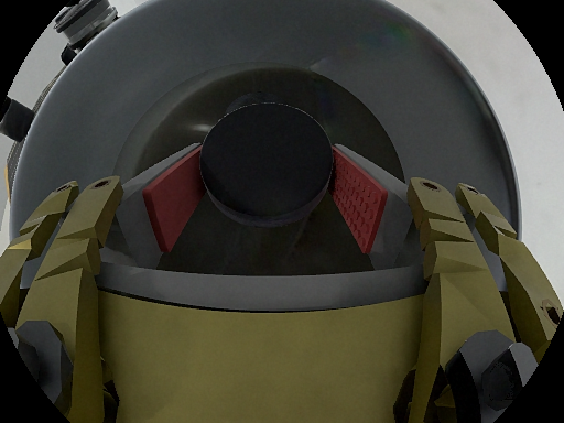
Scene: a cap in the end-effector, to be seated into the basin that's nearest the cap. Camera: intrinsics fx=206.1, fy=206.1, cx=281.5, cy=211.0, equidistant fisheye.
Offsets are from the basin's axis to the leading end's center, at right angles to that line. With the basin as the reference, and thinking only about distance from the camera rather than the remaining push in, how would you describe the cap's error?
Closer to the camera than the target

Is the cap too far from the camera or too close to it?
Too close to the camera, by 4.1 mm.

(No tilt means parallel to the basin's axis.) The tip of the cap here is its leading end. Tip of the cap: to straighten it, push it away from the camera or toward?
Away
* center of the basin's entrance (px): (244, 166)
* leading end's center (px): (266, 165)
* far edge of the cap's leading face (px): (257, 119)
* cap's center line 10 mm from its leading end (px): (266, 154)
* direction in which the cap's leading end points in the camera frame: [-0.04, 0.29, 0.96]
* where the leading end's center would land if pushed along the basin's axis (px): (266, 170)
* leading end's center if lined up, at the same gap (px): (242, 161)
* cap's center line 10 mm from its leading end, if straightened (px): (266, 157)
